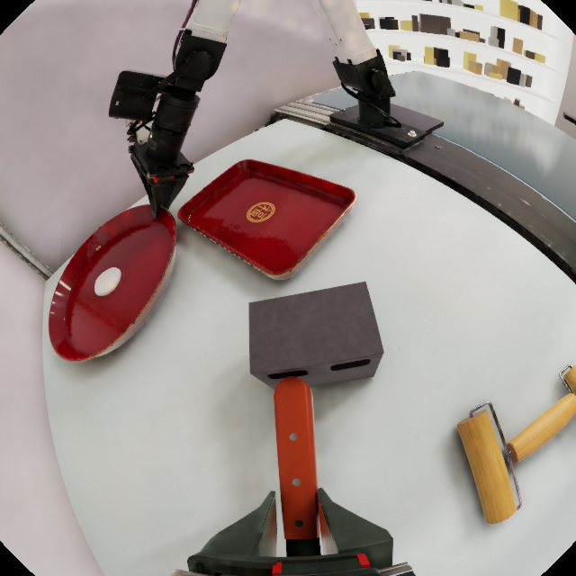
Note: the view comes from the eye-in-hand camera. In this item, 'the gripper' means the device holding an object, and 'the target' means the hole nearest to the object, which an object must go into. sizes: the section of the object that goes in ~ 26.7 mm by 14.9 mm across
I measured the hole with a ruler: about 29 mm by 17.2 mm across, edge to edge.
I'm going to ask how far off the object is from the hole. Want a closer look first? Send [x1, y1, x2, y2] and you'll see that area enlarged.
[200, 340, 390, 530]
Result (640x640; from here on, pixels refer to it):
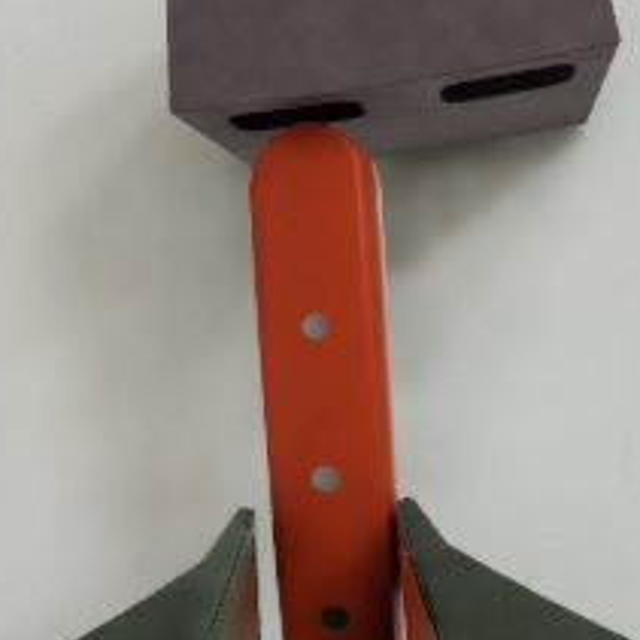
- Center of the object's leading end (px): (310, 132)
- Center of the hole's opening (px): (297, 117)
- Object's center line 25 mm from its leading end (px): (318, 245)
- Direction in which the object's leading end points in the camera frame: [-0.05, -0.78, 0.62]
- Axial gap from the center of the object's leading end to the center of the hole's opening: 3.7 mm
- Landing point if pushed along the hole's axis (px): (309, 116)
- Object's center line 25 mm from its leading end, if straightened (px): (321, 246)
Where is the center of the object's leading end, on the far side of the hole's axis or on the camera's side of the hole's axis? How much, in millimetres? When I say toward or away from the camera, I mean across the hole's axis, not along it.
Can't tell exactly from this view: somewhere between 7.0 mm to the camera's side and 5.0 mm to the far side. A closer look or another angle would help.
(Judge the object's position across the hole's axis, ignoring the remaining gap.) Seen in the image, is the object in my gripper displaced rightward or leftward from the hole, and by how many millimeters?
Rightward, 2.6 mm
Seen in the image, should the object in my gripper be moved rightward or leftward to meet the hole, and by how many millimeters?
Leftward, 2.6 mm
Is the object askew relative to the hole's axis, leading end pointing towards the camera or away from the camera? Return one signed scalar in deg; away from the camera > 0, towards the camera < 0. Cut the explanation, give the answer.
6
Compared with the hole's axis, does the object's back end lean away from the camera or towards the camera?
Towards
